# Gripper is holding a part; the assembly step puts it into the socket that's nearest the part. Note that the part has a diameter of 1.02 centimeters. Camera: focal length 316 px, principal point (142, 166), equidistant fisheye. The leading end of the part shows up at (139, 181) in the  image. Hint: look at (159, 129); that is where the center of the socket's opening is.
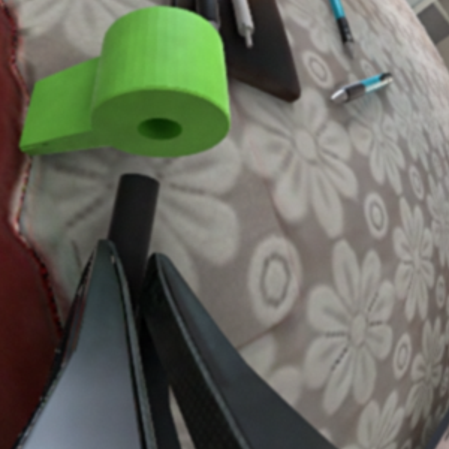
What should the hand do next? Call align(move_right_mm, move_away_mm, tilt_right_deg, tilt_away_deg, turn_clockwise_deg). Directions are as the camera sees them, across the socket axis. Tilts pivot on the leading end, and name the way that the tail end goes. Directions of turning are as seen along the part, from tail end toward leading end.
align(4.3, -5.2, 7, 1, 0)
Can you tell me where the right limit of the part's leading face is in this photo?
(160, 184)
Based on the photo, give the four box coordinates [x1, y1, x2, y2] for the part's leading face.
[119, 173, 160, 188]
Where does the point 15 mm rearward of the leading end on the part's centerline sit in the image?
(128, 241)
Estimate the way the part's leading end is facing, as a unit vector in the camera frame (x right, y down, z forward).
[0.17, -0.91, 0.38]
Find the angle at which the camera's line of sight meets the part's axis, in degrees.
70.6
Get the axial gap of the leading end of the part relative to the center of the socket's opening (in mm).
11.8
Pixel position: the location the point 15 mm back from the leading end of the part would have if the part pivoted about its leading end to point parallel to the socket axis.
(135, 242)
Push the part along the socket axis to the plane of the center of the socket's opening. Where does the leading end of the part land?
(142, 138)
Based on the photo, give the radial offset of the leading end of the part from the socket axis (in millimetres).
6.7
